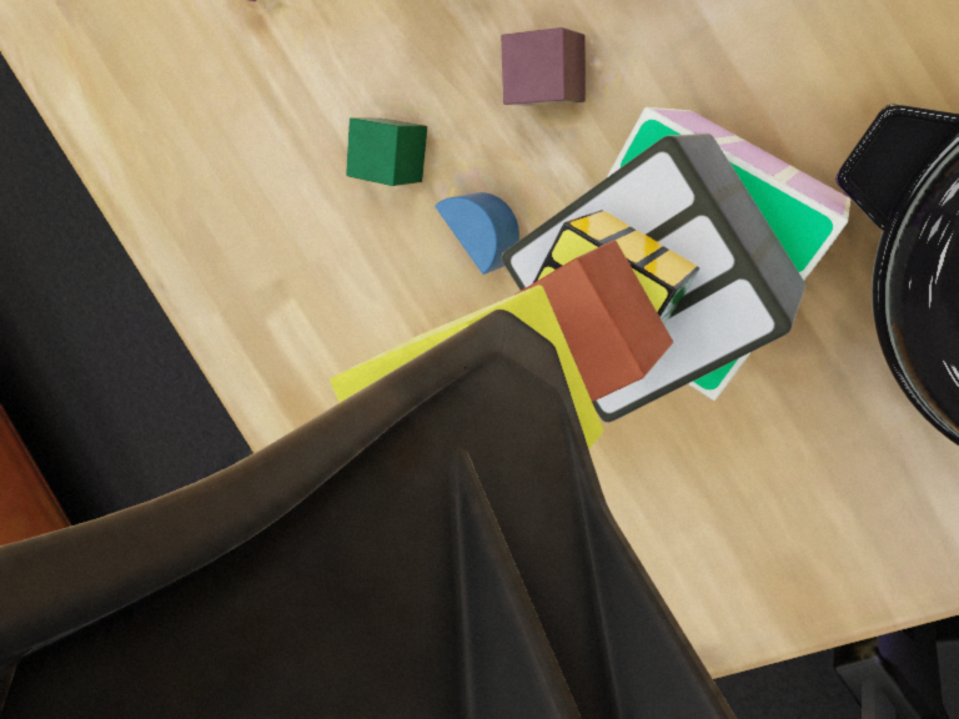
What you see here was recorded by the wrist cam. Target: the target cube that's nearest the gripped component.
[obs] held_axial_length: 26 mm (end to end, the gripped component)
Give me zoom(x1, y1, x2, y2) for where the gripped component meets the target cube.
zoom(370, 170, 770, 570)
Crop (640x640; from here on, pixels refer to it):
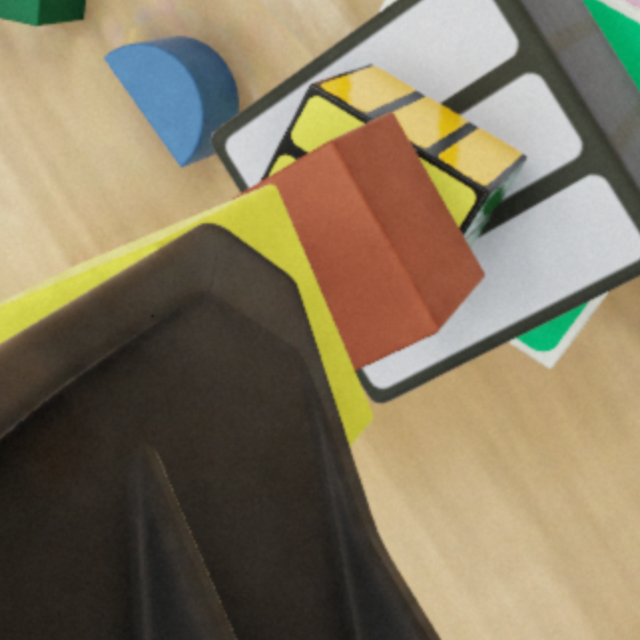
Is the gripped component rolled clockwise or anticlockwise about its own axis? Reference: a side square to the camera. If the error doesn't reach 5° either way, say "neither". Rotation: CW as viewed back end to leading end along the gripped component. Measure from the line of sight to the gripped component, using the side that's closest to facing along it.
clockwise
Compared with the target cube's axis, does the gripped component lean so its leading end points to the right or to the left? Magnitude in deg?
0.2° left
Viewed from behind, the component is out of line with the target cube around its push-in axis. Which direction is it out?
Clockwise
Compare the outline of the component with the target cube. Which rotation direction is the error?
Clockwise
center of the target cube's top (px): (296, 283)
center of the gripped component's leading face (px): (220, 337)
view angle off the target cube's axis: 26.2°
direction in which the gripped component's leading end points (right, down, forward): [0.44, -0.28, 0.85]
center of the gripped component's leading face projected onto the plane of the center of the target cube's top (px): (297, 281)
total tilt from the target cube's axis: 0.2°
